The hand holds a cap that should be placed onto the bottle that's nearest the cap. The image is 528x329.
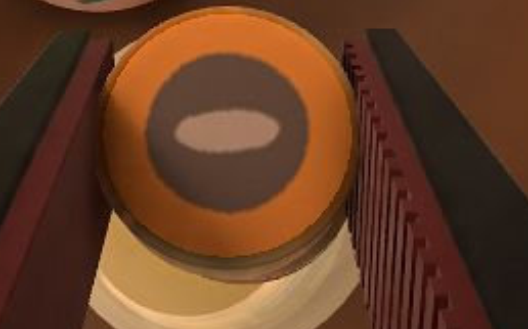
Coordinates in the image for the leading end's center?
[228, 152]
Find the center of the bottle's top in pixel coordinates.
[248, 163]
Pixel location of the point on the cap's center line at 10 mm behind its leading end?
[227, 137]
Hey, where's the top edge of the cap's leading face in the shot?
[228, 35]
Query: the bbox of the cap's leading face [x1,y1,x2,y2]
[105, 36, 351, 278]
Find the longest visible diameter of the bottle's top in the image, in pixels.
231
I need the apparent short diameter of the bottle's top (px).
222
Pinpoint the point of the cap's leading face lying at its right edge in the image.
[352, 151]
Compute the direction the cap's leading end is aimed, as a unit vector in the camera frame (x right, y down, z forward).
[0.01, 0.27, 0.96]
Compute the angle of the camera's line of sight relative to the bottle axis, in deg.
9
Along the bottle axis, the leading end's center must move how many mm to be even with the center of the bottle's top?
Unclear from nearly end-on: probably 6 to 20 mm. A look from the side would help.
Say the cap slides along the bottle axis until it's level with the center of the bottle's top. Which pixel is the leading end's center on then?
[219, 161]
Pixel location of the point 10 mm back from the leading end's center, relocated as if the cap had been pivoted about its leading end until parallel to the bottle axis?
[236, 144]
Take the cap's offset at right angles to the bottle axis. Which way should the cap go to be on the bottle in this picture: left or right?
right
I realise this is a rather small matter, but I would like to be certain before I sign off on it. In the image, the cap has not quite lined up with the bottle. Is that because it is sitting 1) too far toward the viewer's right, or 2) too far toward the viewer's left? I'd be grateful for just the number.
2
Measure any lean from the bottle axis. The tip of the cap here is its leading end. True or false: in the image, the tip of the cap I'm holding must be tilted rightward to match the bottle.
False
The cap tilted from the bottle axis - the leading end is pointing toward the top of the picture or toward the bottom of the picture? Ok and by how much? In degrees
5° down
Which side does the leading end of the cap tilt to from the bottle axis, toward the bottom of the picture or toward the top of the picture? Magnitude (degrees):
5° down
